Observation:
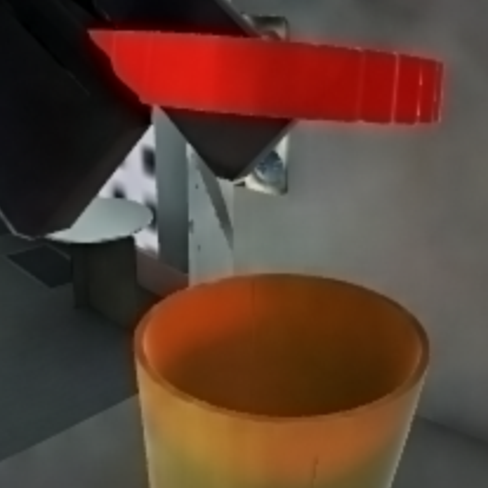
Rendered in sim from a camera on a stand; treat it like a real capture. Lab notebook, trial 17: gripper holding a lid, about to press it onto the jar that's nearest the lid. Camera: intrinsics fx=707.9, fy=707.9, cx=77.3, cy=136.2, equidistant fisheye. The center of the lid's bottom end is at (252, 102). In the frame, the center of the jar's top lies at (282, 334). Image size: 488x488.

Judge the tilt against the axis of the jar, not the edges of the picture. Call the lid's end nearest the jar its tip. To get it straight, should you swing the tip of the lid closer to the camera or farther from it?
farther
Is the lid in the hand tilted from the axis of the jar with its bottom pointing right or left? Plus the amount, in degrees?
left, 5 deg
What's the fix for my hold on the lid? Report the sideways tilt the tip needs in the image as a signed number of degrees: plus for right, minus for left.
5°
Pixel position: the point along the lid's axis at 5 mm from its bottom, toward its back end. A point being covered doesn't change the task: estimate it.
(254, 65)
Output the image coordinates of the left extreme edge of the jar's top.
(135, 327)
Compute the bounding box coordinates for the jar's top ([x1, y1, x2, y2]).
[134, 272, 429, 422]
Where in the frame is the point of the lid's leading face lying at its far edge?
(254, 94)
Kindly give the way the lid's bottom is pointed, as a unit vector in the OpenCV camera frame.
[-0.06, 0.99, 0.12]
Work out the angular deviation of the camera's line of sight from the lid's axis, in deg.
87 deg
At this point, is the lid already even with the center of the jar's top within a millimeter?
no
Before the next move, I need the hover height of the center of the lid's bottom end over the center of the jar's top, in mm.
35.3 mm
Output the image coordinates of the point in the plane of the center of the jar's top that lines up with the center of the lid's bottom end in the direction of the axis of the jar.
(247, 336)
